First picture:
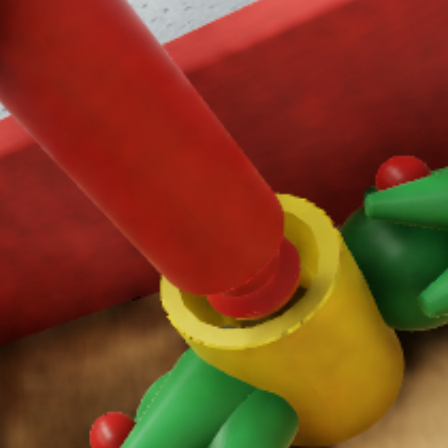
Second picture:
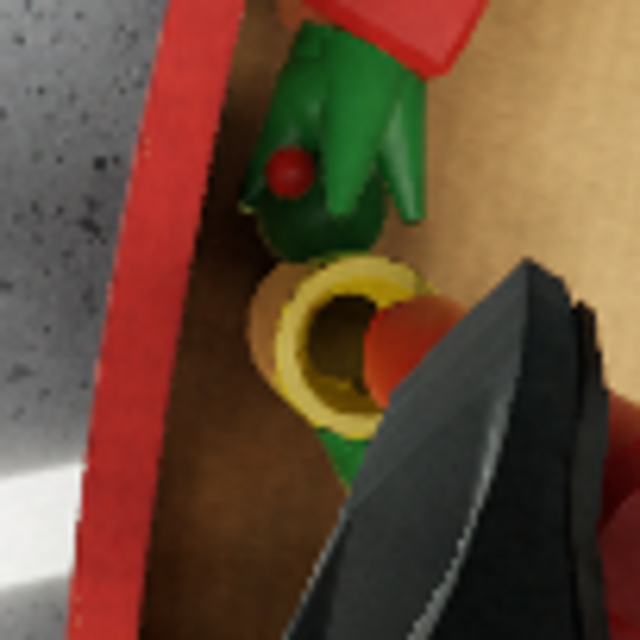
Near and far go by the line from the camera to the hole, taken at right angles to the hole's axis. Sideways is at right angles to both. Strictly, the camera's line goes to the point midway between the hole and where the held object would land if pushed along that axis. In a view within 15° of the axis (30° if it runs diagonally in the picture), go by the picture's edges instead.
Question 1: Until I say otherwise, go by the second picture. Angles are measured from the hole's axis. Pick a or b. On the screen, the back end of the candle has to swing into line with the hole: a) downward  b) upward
b
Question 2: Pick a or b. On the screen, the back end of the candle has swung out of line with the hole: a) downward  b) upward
a
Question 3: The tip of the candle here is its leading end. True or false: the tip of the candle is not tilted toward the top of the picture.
False
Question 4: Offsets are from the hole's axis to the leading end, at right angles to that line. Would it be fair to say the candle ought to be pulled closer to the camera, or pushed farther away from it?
pulled
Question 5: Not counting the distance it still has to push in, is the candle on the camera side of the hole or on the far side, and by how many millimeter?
On the far side, 4.2 mm.
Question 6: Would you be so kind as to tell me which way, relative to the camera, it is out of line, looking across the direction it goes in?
Away from the camera
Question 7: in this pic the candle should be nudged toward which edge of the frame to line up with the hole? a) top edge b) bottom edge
b
